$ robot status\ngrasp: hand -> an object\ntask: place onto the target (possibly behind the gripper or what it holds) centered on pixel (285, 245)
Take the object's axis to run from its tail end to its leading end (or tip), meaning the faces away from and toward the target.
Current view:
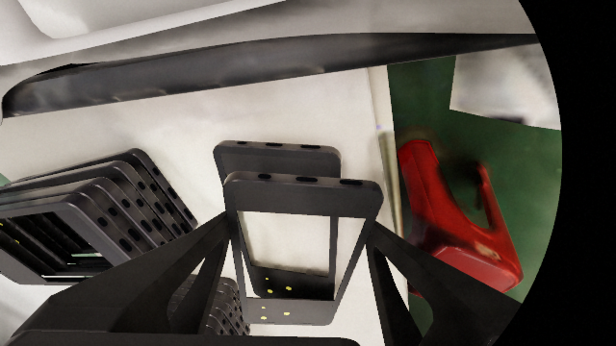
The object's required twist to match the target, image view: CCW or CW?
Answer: CCW

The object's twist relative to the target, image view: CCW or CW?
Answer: CW

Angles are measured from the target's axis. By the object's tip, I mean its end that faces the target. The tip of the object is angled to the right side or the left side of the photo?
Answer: It is angled to the left side.

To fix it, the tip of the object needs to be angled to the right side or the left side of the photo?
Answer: It needs to be angled to the right side.

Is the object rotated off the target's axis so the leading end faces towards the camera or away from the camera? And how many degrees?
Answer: Towards, 1°

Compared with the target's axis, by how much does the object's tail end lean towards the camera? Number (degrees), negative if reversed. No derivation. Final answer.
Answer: -1

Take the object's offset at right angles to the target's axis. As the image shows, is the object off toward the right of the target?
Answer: Yes
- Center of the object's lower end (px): (294, 267)
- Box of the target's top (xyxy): [208, 143, 342, 310]
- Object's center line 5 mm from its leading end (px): (294, 274)
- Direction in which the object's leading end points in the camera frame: [-0.01, -0.62, 0.78]
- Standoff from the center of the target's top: 15.6 mm
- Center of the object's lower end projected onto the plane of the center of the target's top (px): (299, 249)
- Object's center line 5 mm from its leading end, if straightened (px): (292, 274)
